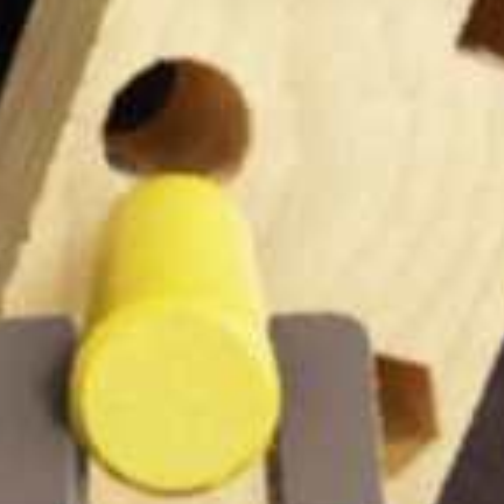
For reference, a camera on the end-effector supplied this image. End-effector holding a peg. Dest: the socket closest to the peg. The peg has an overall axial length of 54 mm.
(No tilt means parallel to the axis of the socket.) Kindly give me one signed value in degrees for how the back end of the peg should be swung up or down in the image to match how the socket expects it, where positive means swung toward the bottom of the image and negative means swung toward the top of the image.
+7°
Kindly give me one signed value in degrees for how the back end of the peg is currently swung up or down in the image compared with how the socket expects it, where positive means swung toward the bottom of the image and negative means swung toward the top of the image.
-7°
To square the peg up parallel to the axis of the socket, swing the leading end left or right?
Left
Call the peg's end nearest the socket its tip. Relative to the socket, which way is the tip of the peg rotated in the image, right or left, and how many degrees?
Right, 15 degrees
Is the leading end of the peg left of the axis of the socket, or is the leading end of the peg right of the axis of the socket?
Left
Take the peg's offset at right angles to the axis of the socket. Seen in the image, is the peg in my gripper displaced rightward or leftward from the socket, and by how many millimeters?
Leftward, 2.0 mm
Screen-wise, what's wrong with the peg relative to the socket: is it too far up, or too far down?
It's too far down on the screen.
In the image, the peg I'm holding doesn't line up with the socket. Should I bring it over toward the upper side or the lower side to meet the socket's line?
upper
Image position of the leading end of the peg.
(175, 246)
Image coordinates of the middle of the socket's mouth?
(177, 134)
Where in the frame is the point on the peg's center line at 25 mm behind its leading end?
(174, 305)
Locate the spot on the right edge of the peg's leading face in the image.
(250, 245)
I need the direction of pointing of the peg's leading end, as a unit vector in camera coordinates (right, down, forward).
[0.04, -0.17, 0.98]
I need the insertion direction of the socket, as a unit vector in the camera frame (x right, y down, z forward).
[-0.23, -0.28, 0.93]
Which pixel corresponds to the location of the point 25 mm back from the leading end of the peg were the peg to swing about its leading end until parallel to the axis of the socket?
(248, 334)
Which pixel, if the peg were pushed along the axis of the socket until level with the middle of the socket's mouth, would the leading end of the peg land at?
(158, 227)
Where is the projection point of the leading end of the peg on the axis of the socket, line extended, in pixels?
(194, 151)
